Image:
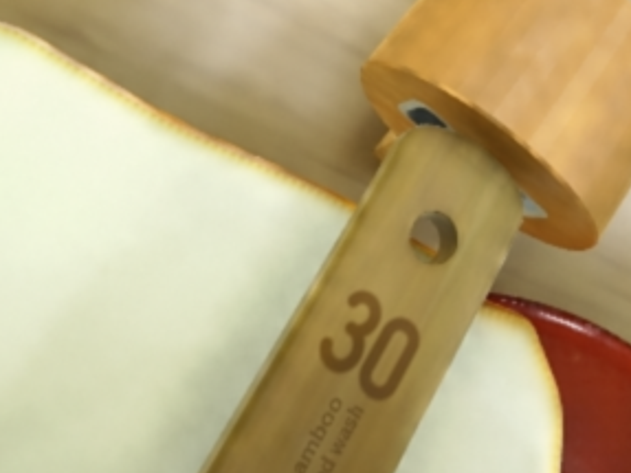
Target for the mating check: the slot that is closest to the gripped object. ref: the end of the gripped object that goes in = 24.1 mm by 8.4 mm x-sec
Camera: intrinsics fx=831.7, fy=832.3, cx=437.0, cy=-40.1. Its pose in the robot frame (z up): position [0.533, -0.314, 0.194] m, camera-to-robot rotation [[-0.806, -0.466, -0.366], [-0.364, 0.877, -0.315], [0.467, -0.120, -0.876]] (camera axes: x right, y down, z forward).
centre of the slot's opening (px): (470, 159)
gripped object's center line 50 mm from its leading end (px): (303, 446)
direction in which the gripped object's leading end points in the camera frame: [0.50, -0.72, 0.48]
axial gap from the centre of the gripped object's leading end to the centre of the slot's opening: 2.2 mm
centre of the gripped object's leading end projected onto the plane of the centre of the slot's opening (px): (482, 138)
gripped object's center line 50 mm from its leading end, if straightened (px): (276, 423)
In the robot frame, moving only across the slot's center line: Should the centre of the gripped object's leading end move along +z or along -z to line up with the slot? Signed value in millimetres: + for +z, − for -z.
-14.1
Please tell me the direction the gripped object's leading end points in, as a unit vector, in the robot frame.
[-0.24, -0.97, -0.10]
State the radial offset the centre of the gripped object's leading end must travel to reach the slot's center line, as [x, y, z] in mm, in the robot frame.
[-7.3, 2.3, -14.1]
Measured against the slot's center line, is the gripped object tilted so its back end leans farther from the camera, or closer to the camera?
closer
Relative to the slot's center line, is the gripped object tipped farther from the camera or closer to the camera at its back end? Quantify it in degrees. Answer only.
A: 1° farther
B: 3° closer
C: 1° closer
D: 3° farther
B
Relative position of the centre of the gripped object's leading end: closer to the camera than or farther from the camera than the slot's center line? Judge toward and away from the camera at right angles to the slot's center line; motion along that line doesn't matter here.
closer
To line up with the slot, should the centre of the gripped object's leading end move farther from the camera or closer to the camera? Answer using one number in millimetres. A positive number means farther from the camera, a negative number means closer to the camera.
16.1
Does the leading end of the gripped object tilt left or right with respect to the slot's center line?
left
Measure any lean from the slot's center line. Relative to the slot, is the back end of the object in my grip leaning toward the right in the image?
Yes
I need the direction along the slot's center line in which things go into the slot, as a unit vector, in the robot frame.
[-0.30, -0.95, 0.00]
